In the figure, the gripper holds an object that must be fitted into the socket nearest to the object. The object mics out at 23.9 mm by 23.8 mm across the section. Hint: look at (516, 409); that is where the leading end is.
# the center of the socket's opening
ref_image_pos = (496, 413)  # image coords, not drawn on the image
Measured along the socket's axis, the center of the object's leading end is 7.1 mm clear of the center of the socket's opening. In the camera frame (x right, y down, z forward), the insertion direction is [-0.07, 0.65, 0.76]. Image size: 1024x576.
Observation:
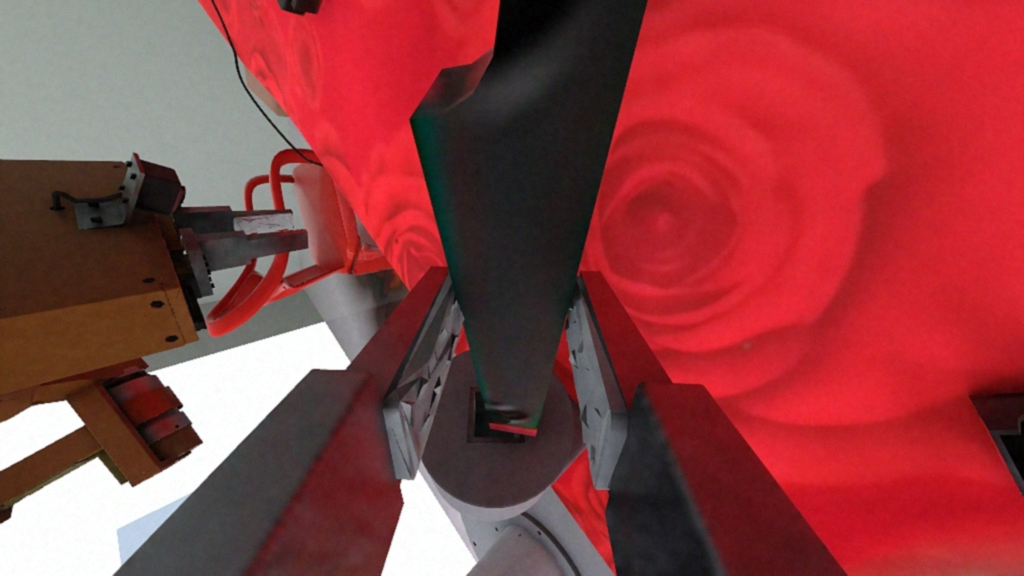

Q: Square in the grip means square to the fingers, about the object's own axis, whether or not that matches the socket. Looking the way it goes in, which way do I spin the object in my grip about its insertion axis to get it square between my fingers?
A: Counterclockwise
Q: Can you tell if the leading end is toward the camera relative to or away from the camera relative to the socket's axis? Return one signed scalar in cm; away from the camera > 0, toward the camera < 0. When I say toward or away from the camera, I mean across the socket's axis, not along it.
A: 0.17
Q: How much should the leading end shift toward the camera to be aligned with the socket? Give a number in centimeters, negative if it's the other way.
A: 0.17
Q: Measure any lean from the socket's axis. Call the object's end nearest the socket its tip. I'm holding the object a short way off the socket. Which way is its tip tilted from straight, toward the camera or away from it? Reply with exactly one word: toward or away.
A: away
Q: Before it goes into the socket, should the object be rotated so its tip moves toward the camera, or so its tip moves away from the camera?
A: It should be rotated so its tip moves toward the camera.
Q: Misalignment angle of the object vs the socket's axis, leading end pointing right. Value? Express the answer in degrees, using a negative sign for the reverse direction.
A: 4
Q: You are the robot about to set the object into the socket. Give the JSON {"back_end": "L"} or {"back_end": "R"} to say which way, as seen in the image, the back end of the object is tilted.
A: {"back_end": "L"}
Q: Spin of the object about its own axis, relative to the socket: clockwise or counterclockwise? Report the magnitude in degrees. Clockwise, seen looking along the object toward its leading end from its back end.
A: clockwise, 10°
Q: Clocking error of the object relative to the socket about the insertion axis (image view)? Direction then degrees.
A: CW 10 deg
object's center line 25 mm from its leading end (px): (516, 395)
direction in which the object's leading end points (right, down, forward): [0.01, 0.58, 0.82]
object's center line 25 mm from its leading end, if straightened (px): (520, 390)
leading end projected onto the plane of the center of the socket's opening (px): (515, 413)
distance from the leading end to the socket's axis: 1.06 cm
